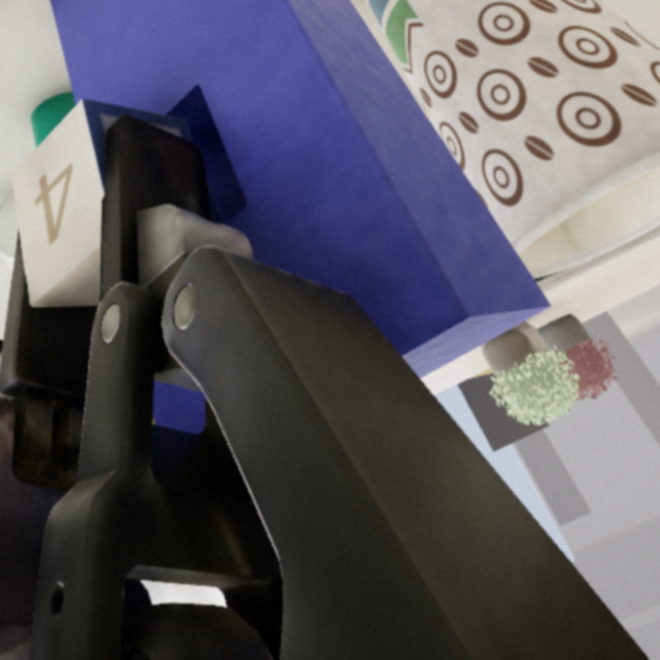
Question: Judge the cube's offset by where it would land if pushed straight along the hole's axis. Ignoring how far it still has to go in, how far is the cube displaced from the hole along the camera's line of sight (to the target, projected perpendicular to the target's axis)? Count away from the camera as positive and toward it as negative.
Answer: +3 mm

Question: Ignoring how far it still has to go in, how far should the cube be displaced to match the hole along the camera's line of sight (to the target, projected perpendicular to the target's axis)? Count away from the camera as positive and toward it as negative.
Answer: -3 mm

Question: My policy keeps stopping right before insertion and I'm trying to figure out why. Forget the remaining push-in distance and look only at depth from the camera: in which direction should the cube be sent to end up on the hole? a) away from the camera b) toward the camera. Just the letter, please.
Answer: b

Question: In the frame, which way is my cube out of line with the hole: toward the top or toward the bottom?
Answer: bottom

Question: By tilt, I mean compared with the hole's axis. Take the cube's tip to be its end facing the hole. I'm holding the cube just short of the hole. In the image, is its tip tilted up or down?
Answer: Down

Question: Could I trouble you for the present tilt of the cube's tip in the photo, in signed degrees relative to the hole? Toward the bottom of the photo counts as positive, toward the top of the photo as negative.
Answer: +2°
